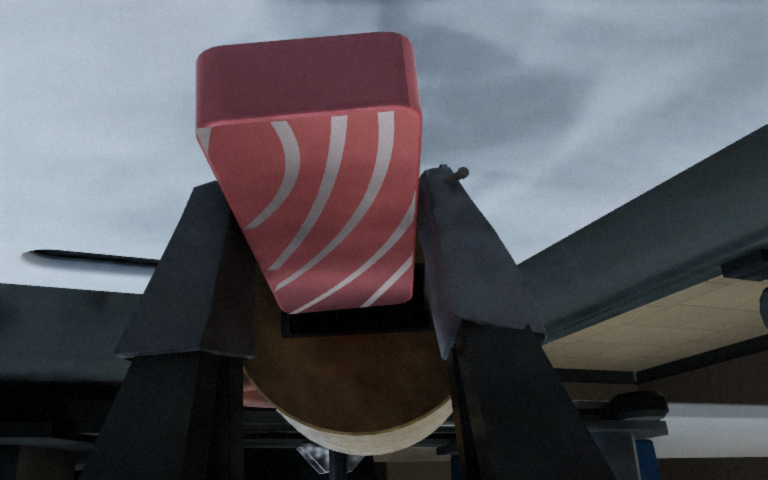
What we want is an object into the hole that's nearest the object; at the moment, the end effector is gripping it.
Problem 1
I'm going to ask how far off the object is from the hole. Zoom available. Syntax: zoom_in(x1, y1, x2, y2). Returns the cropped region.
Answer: zoom_in(130, 0, 510, 380)
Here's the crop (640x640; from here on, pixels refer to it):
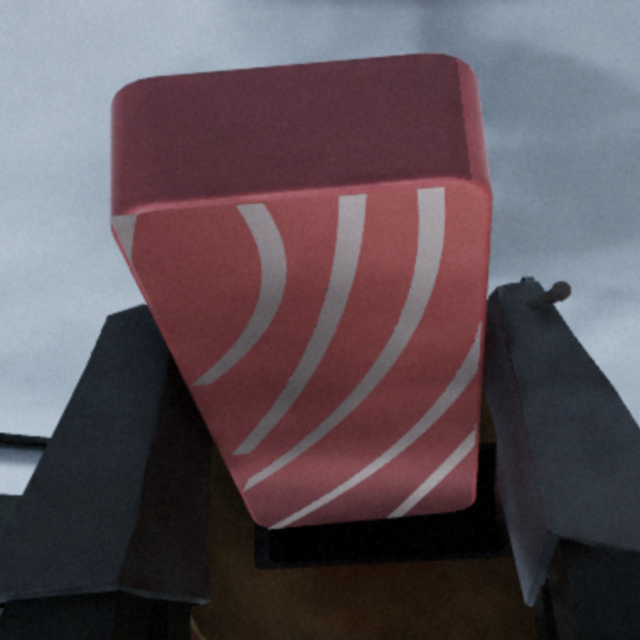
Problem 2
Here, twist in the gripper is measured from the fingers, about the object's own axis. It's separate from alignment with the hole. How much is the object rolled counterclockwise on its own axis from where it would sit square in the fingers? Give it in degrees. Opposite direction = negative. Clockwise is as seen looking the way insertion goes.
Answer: 2
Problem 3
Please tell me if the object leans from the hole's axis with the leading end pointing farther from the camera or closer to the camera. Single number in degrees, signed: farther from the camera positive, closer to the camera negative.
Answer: -1
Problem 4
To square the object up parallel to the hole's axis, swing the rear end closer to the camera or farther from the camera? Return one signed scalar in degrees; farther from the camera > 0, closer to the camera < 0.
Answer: -1
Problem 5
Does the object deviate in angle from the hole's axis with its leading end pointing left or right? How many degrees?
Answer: 0 deg
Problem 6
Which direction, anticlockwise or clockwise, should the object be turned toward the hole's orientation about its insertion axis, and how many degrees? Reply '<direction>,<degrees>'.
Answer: clockwise,3
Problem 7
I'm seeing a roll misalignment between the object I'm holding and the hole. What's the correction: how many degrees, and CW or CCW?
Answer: 3° CW
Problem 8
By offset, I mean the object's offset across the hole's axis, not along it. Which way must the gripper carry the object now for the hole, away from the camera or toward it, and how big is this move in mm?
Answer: Toward the camera, 3 mm.
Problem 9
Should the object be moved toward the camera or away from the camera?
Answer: toward the camera
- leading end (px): (363, 479)
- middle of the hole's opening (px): (385, 505)
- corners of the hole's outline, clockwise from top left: (268, 460), (498, 448), (505, 550), (268, 563)
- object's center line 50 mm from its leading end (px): (326, 293)
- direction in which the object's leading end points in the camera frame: [0.02, 0.37, 0.93]
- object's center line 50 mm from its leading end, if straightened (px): (324, 303)
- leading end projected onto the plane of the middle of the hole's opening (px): (365, 487)
